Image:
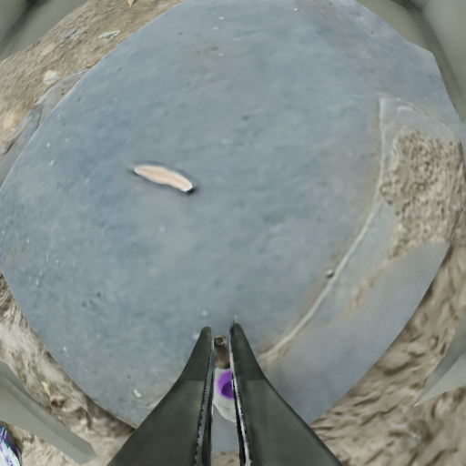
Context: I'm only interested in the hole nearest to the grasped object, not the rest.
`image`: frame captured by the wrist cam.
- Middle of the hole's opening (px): [232, 384]
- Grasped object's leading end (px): [225, 362]
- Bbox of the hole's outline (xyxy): [217, 371, 247, 397]
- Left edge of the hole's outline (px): [218, 388]
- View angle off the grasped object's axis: 28°
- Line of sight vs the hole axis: 22°
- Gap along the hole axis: 11.9 mm
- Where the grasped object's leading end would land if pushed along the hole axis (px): [228, 371]

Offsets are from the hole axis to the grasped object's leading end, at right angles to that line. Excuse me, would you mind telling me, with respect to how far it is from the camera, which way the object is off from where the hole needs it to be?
Too far from the camera

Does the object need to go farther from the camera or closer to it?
Closer to the camera, by 8.3 mm.
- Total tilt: 0°
